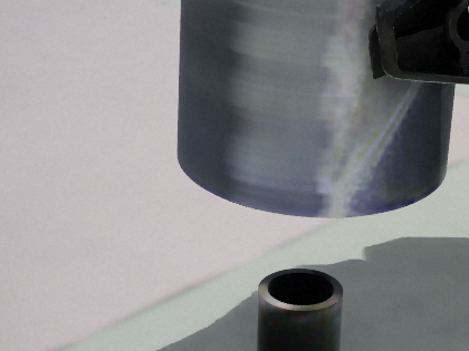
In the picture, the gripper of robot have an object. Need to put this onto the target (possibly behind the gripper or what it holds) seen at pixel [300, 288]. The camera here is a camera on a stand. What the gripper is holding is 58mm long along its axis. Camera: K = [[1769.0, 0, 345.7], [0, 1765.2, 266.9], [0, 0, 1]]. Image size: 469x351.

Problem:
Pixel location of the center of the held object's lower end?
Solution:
[312, 158]
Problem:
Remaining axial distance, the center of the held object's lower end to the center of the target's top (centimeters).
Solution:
3.25 cm
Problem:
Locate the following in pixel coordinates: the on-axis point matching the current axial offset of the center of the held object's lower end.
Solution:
[306, 148]
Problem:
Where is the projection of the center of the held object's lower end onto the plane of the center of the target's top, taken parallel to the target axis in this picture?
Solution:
[306, 299]
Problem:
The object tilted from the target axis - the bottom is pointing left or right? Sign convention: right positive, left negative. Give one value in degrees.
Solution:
-1
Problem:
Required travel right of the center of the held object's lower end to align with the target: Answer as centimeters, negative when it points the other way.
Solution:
-0.12
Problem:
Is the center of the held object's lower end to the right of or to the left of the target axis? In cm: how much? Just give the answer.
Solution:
0.12 cm right
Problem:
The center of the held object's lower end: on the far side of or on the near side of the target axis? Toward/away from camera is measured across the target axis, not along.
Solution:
Near side
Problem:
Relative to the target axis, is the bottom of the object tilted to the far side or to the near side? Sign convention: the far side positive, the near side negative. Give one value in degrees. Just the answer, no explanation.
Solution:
-1
